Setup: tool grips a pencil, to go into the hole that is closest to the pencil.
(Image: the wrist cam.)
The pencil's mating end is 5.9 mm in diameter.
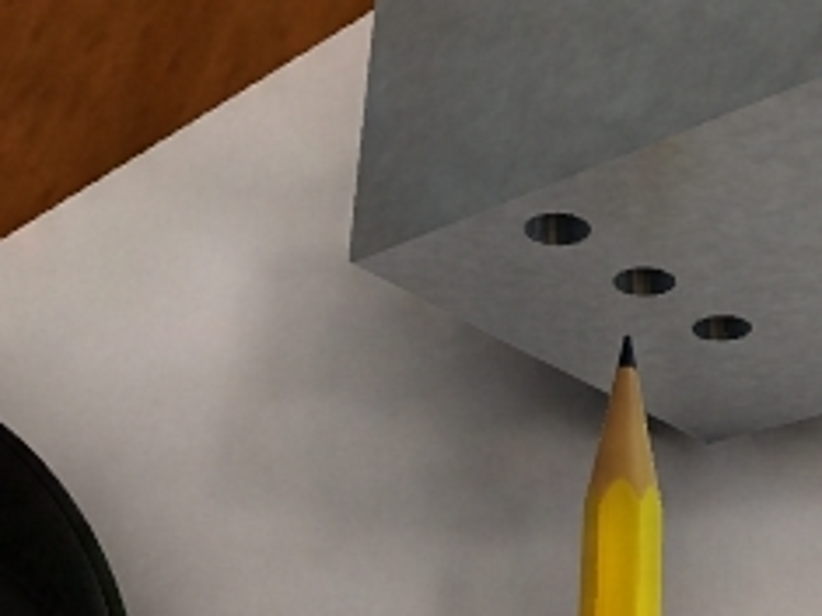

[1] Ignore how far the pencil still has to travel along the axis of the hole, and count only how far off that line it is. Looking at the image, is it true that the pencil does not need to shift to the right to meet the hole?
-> No
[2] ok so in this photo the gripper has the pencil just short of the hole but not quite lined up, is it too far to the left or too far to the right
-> too far to the left
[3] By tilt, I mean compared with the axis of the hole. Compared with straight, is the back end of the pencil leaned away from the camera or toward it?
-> Toward the camera
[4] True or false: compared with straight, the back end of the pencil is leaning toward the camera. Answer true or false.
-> true
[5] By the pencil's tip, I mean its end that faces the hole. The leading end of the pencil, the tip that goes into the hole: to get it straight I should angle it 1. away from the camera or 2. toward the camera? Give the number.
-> 2
